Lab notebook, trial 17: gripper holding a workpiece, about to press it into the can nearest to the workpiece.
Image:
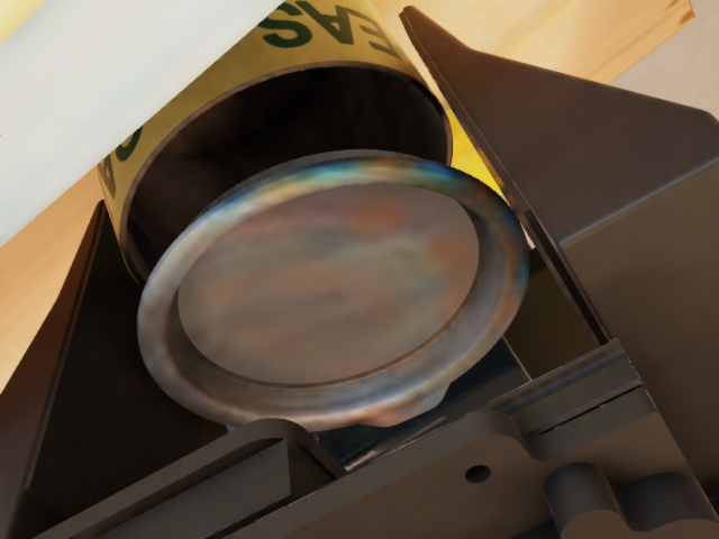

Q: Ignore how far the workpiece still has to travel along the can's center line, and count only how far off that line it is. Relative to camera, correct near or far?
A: Near
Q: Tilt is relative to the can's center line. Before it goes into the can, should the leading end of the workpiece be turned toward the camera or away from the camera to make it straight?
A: toward
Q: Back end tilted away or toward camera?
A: toward
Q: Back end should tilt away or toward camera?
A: away
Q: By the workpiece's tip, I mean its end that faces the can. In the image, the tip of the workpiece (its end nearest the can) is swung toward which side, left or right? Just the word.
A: right
